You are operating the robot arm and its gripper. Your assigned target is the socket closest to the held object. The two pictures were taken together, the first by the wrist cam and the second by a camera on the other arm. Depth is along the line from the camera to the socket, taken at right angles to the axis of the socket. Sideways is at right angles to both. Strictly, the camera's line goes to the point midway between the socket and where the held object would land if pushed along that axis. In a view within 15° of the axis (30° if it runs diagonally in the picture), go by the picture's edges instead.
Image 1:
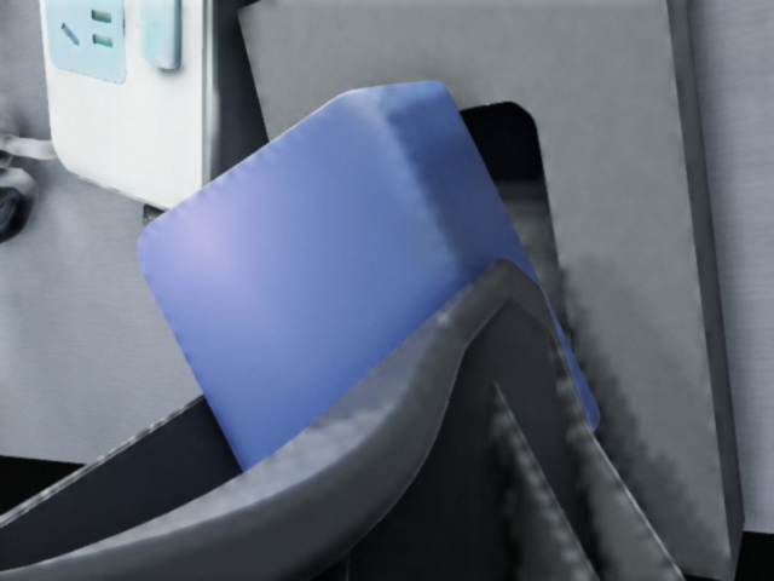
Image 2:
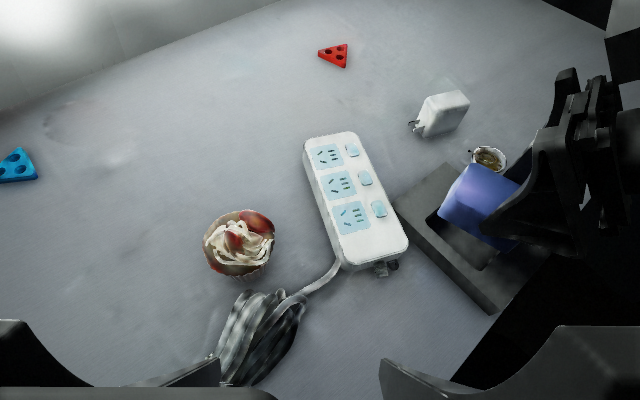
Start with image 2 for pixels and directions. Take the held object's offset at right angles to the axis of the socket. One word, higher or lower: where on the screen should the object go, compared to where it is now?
lower

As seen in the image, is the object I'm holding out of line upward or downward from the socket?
upward

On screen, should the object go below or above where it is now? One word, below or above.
below

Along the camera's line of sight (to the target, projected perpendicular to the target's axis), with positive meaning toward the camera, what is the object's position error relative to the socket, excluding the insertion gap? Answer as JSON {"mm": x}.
{"mm": -5}

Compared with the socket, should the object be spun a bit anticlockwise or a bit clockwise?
clockwise

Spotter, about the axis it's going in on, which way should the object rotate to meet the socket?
Clockwise

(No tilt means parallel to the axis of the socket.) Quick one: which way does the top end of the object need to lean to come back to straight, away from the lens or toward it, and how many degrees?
Toward the lens, 5°

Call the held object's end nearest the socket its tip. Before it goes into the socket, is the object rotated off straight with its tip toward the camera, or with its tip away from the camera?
It's rotated with its tip toward the camera.
